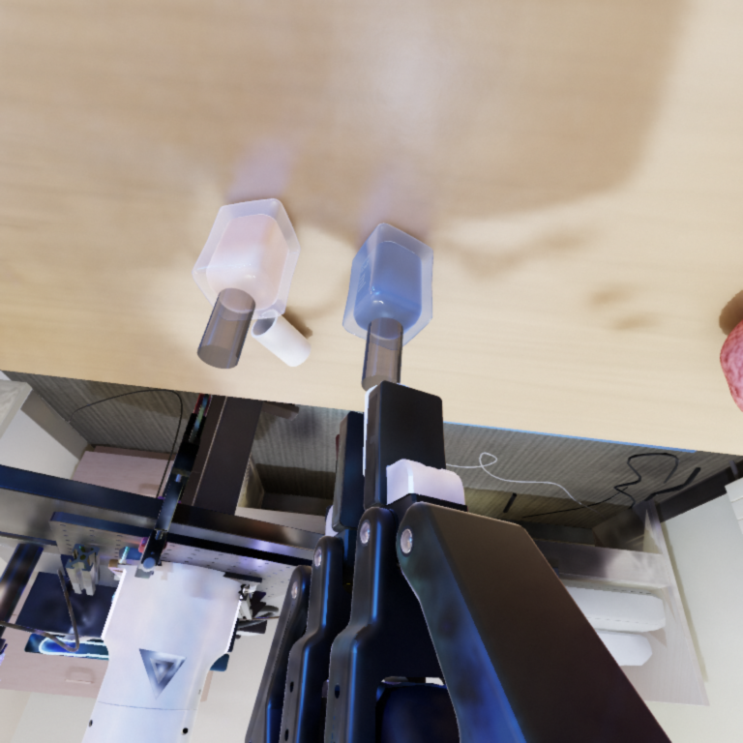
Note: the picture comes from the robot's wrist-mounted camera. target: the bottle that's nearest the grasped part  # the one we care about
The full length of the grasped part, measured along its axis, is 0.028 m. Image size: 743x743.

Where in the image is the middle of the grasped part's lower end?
[390, 396]

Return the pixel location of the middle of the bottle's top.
[380, 386]

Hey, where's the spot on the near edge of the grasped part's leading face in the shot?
[392, 382]

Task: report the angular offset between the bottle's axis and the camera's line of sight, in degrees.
57

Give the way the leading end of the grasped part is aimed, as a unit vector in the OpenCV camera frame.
[0.03, -0.82, 0.57]

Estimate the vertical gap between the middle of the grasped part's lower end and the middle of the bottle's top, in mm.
3.8

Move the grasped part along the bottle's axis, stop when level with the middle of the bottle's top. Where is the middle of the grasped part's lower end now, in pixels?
[391, 387]
